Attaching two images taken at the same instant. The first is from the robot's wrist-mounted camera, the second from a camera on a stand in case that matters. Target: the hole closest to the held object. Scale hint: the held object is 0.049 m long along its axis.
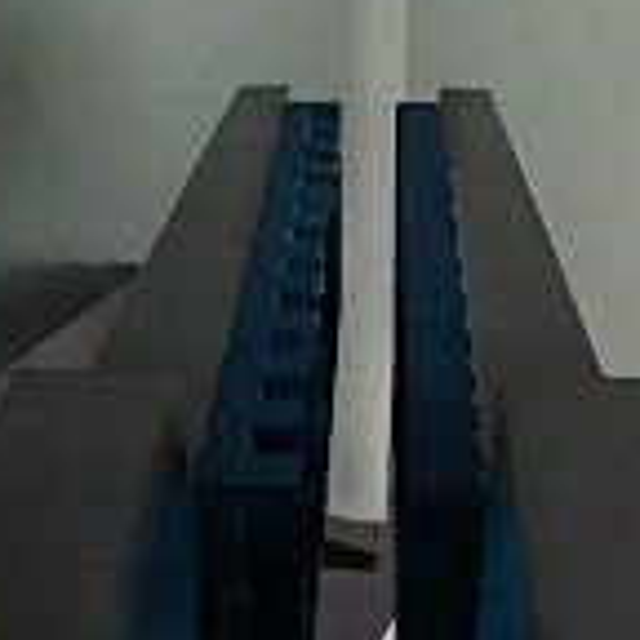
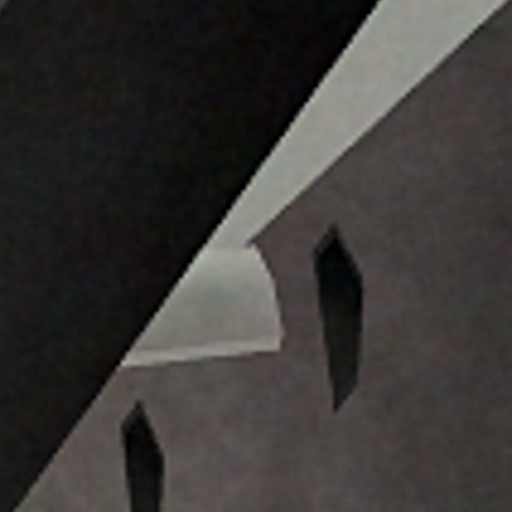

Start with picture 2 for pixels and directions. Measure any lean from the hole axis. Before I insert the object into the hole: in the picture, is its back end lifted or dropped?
Dropped

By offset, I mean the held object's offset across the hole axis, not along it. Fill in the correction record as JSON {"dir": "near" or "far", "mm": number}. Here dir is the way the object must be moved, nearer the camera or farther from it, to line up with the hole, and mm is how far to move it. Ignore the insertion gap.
{"dir": "near", "mm": 2.6}

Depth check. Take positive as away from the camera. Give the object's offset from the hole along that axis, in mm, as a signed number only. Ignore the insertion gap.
+2.6
